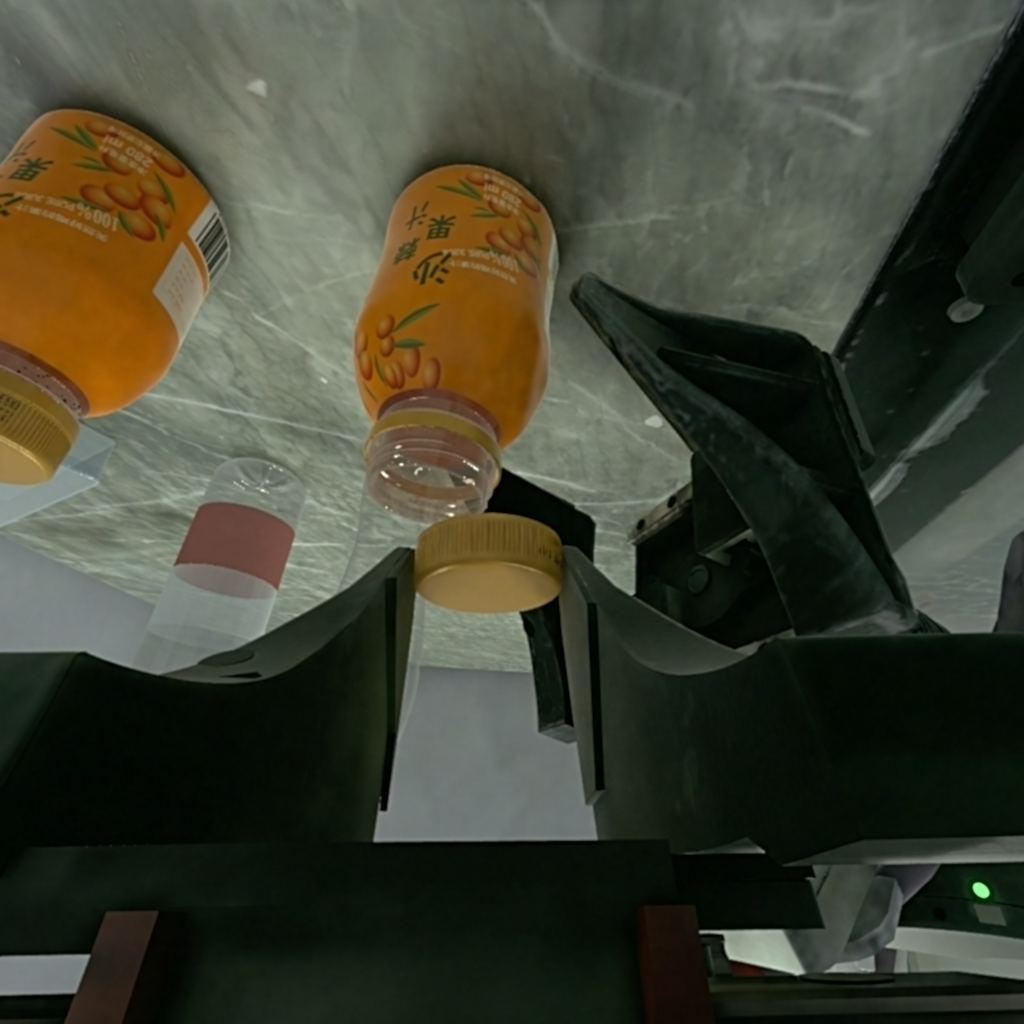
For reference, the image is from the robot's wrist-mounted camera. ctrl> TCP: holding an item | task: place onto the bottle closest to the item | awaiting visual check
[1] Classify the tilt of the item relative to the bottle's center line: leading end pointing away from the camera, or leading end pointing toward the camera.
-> away

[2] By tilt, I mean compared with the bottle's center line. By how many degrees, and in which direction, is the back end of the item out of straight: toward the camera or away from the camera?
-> 1.6°, toward the camera

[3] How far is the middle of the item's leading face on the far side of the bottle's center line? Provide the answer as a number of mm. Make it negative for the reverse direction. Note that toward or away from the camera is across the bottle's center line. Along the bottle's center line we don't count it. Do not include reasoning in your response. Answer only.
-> +0.9

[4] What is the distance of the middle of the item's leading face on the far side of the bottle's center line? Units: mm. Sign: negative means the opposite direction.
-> +0.9

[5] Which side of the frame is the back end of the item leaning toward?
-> Right
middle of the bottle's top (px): (427, 497)
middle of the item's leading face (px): (489, 548)
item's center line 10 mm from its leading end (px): (488, 581)
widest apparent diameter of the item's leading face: 145 px
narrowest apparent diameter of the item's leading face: 63 px
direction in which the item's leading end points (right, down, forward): [-0.01, -0.87, 0.49]
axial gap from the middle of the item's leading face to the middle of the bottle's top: 12.5 mm
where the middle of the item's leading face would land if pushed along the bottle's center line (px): (493, 509)
